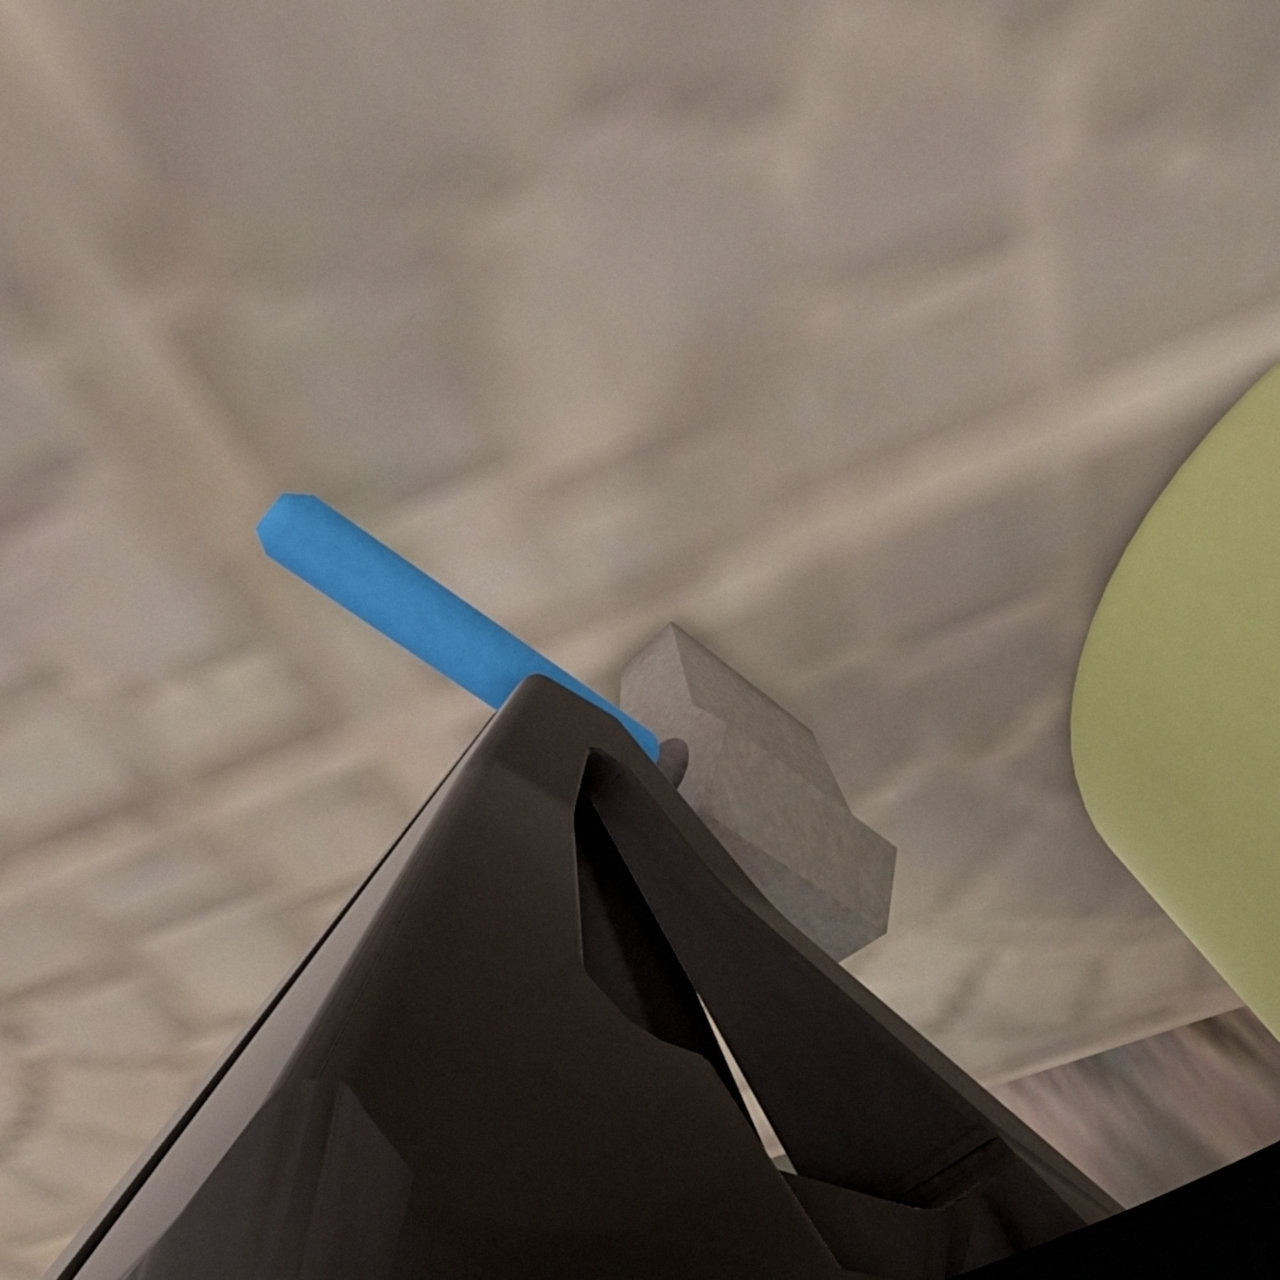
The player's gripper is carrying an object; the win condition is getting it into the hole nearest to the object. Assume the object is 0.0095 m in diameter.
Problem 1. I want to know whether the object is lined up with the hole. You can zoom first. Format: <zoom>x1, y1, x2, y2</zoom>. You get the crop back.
<zoom>470, 510, 870, 910</zoom>
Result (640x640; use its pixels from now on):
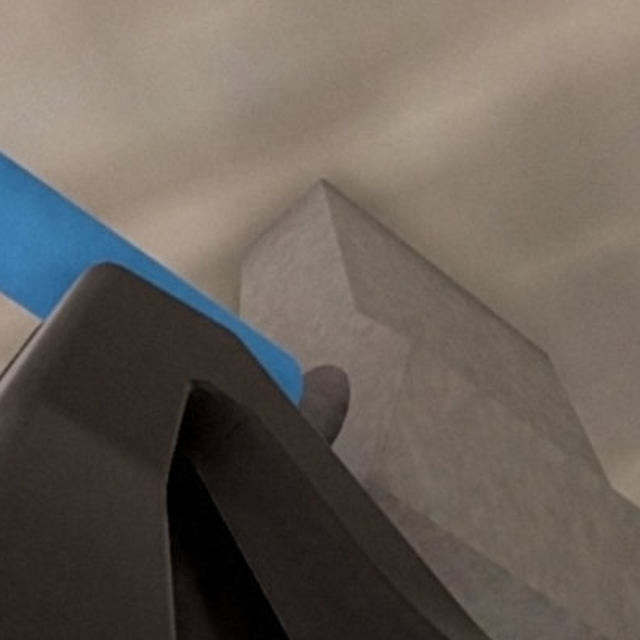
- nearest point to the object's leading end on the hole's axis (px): (235, 382)
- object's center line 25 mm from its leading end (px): (40, 249)
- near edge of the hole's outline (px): (332, 446)
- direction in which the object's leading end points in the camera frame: [0.73, 0.56, 0.39]
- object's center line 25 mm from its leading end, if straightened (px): (38, 253)
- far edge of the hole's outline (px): (272, 407)
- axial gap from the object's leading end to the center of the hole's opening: 8.4 mm
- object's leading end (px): (270, 407)
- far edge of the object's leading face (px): (249, 393)
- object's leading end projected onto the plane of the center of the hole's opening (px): (338, 453)
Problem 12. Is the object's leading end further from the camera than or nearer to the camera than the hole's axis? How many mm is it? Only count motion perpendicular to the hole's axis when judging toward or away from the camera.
nearer, 8.4 mm
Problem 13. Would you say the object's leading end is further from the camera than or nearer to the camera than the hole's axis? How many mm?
nearer, 8.4 mm
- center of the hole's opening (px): (300, 425)
